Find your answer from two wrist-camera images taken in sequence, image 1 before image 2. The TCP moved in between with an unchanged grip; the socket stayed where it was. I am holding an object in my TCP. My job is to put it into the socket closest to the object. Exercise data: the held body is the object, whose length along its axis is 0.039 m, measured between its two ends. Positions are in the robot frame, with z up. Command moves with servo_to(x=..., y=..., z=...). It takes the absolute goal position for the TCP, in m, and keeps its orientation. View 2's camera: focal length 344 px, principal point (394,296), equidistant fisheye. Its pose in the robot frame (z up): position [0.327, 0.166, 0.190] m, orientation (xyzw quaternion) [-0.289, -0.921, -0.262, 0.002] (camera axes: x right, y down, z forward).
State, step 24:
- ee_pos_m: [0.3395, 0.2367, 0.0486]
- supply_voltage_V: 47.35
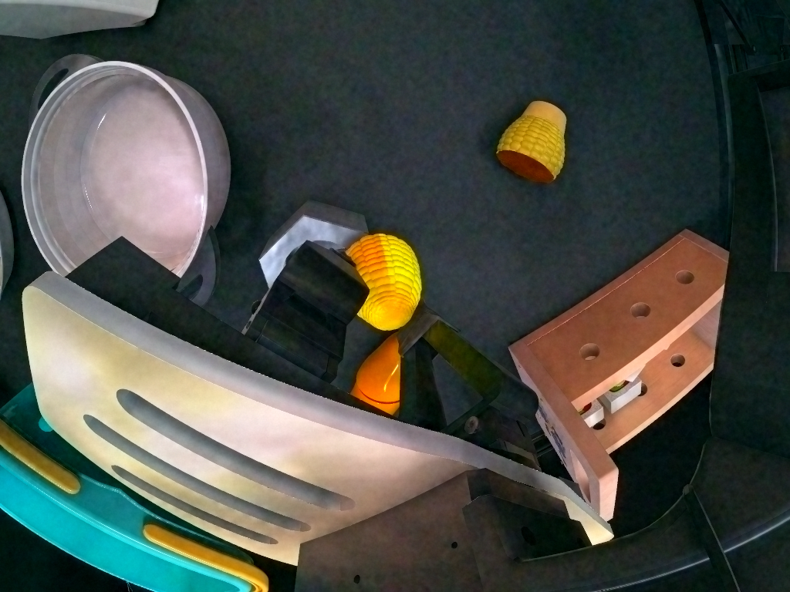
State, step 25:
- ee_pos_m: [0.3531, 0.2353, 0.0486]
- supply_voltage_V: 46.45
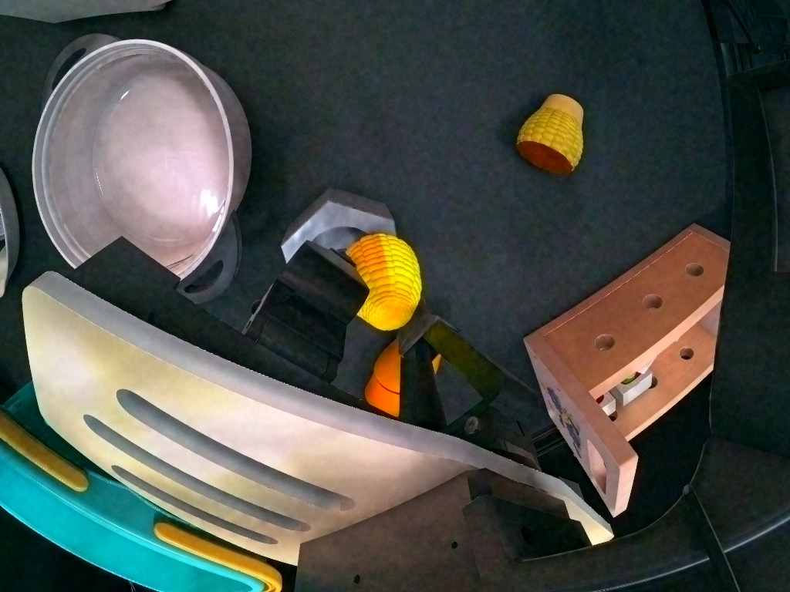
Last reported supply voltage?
46.45 V
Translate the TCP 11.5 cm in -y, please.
servo_to(x=0.3531, y=0.1203, z=0.0486)
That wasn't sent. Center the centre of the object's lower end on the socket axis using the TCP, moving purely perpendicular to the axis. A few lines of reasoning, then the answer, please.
Now at [0.3531, 0.2353, 0.0486]
Move by [0.0137, -0.0095, 0.0000]
x: 0.3531 + 0.0137 = 0.3668
y: 0.2353 - 0.0095 = 0.2258
z: 0.0486 + 0.0000 = 0.0486
So: servo_to(x=0.3668, y=0.2258, z=0.0486)
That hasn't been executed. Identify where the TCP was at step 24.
[0.3395, 0.2367, 0.0486]
